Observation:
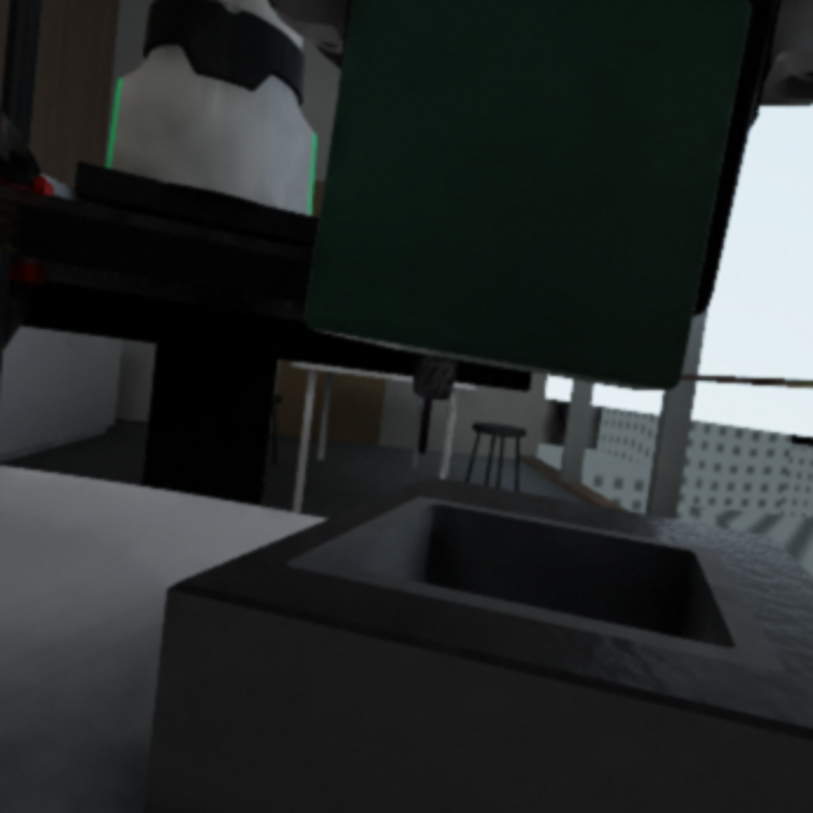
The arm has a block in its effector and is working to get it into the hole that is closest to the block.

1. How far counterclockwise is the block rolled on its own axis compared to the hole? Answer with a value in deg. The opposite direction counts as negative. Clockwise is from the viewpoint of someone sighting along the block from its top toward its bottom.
5
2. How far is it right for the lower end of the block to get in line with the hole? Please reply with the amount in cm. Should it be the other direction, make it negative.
0.86
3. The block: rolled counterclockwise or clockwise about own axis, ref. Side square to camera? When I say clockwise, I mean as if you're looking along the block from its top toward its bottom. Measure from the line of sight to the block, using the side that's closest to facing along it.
clockwise
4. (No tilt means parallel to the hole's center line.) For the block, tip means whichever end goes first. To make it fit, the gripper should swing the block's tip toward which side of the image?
Right
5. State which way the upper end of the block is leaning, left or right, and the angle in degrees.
Right, 2 degrees
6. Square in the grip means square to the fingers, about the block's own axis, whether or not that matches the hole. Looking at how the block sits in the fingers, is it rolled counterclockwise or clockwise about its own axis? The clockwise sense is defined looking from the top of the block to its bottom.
counterclockwise
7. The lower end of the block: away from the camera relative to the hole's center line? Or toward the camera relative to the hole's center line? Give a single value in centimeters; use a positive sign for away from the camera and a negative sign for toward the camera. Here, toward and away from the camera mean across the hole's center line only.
-0.59
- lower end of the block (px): [501, 365]
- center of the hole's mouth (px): [543, 556]
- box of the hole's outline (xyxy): [328, 503, 737, 649]
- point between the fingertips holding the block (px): [522, 299]
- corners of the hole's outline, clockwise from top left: [328, 563], [434, 503], [694, 551], [737, 649]
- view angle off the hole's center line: 74°
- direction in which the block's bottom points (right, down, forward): [-0.17, 0.98, 0.06]
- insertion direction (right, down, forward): [-0.14, 0.99, 0.06]
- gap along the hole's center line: 2.40 cm
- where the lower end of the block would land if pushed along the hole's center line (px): [474, 559]
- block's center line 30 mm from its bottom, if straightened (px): [536, 111]
